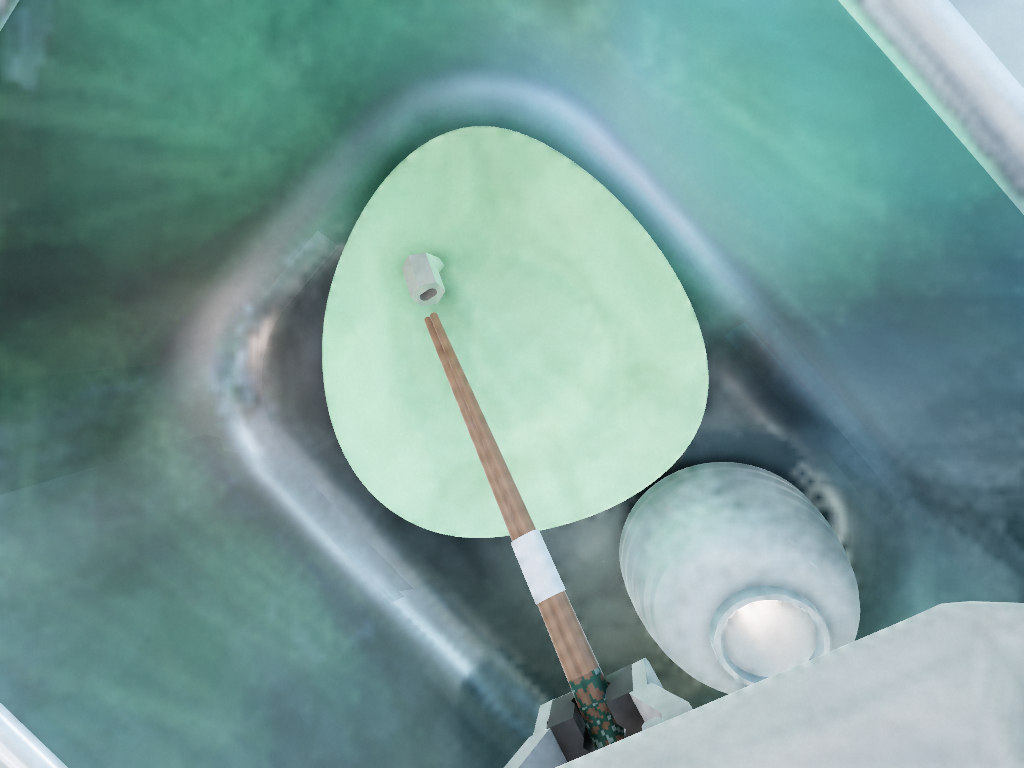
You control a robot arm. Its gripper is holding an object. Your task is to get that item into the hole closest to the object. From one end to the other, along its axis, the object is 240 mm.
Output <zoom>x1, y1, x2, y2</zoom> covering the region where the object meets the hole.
<zoom>370, 260, 480, 370</zoom>
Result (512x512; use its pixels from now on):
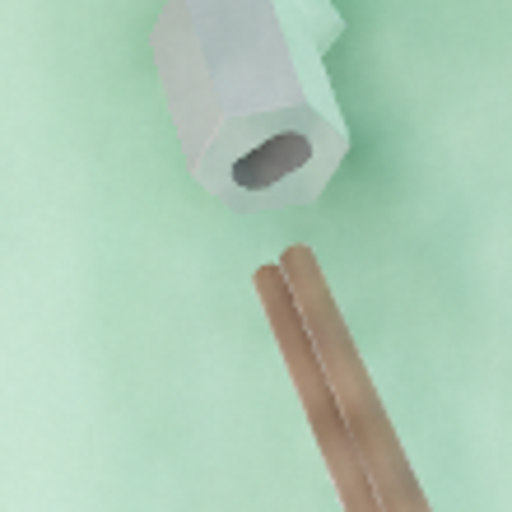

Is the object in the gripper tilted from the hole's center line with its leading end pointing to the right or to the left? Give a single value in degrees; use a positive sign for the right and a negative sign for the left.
-4

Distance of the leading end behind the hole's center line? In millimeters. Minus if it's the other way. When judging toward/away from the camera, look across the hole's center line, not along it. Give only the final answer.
-3

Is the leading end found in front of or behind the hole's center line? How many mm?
in front, 3 mm
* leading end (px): (281, 263)
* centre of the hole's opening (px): (271, 161)
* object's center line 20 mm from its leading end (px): (339, 400)
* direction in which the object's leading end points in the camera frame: [-0.39, -0.79, 0.47]
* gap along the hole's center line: 18 mm
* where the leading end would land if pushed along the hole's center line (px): (243, 148)
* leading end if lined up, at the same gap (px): (309, 275)
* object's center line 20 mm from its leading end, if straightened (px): (327, 404)
